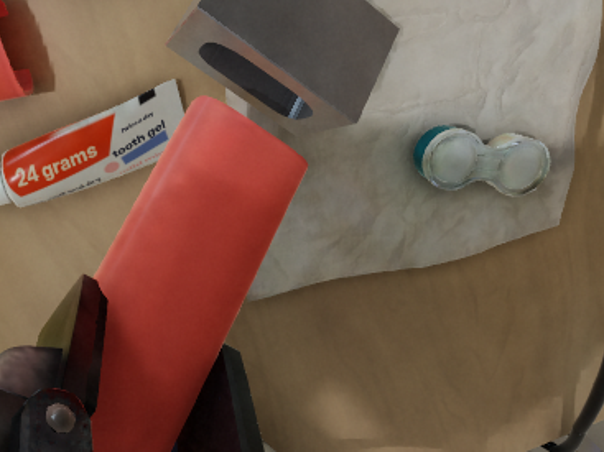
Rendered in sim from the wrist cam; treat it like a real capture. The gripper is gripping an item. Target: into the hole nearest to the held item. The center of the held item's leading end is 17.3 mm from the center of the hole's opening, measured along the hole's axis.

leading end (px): (251, 134)
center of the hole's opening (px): (256, 82)
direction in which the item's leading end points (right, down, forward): [0.43, -0.80, 0.41]
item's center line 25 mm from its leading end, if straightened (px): (213, 204)
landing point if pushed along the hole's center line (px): (274, 90)
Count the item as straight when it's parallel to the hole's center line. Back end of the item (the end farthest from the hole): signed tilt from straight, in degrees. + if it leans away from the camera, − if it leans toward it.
-6.9°
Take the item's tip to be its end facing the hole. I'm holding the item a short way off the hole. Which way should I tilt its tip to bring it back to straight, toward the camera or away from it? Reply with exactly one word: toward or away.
toward
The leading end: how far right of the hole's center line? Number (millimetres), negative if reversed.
6.4
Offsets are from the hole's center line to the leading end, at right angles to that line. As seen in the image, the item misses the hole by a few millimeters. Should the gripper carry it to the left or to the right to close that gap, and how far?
To the left, 6.4 mm
